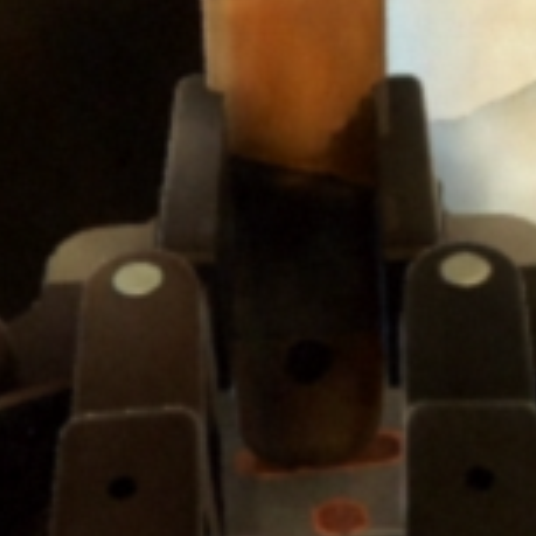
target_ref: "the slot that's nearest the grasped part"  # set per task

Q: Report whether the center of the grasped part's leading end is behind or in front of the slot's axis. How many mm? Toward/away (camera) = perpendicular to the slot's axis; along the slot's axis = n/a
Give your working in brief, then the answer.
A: Leading end at (310, 455), slot at (326, 451)
Gap along the axis ≈ 1.4 mm
Pushed straight in, it lands at (311, 461)
Its miss has a component of 9.0 px toward the viewer
Scale that way ≈ 4.06 px/mm
Offset = 9.0 / 4.06 = 2.2 mm
Answer: 2.2 mm in front
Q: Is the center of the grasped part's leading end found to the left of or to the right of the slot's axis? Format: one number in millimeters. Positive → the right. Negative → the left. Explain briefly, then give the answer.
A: Leading end at (310, 455), slot at (326, 451)
Gap along the axis ≈ 1.4 mm
Pushed straight in, it lands at (311, 461)
Its miss has a component of 15.8 px to the left
Scale that way ≈ 6.21 px/mm
Offset = 15.8 / 6.21 = 2.5 mm
Answer: -2.5
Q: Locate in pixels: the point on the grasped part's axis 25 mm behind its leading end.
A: (305, 323)
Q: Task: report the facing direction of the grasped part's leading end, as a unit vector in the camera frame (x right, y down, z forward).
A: [0.04, 0.78, 0.62]
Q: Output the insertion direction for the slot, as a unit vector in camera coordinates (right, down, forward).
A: [0.04, 0.77, 0.64]
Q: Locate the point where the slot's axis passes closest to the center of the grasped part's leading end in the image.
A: (326, 445)
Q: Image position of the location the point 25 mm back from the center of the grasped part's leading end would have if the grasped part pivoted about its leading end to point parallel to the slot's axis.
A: (305, 325)
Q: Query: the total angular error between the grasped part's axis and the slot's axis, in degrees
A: 1
